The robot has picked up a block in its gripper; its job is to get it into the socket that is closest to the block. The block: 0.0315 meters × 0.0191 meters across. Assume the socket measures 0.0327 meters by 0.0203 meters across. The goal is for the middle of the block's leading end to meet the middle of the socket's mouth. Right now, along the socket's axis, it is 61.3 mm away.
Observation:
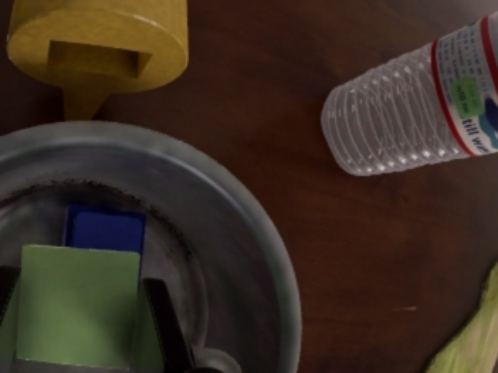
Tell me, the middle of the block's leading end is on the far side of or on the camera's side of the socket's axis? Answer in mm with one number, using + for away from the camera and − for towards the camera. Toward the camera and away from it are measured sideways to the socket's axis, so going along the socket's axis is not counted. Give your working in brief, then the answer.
Leading end at (83, 248), socket at (96, 60)
Gap along the axis ≈ 61.3 mm
Pushed straight in, it lands at (99, 53)
Its miss has a component of 6.9 px towards the camera
Scale that way ≈ 1.4 px/mm
Offset = 6.9 / 1.4 = 4.9 mm
Final answer: -4.9
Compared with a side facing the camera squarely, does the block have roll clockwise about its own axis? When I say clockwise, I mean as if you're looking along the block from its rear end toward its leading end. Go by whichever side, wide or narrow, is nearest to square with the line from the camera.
no
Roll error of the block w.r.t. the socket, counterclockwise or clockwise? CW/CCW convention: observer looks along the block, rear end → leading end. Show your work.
Across its leading end, its midline runs from (29, 244) to (138, 252)
Matched to the socket, that would run from (28, 245) to (136, 252)
So it's rolled about 11° counterclockwise
Final answer: counterclockwise
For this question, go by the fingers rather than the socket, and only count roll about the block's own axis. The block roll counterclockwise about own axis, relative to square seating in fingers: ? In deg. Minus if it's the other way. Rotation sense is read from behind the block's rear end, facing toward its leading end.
6
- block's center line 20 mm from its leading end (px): (78, 317)
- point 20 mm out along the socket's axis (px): (92, 116)
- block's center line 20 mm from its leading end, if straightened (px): (77, 317)
